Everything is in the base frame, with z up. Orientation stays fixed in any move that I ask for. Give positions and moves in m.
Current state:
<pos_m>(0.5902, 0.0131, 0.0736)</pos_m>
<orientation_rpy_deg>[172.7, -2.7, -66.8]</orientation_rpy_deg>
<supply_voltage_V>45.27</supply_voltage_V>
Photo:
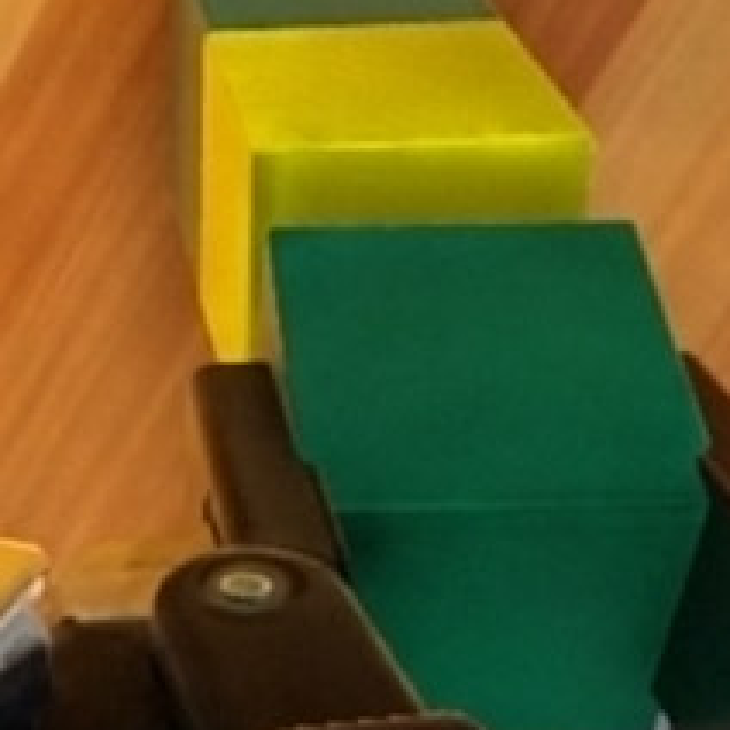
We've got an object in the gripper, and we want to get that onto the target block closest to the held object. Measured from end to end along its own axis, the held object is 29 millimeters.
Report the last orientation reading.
[172.7, -2.7, -66.8]
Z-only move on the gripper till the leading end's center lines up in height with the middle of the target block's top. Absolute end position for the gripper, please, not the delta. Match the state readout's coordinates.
(0.5902, 0.0131, 0.0661)
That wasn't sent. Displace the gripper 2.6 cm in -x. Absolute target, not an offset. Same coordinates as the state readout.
(0.5642, 0.0131, 0.0736)
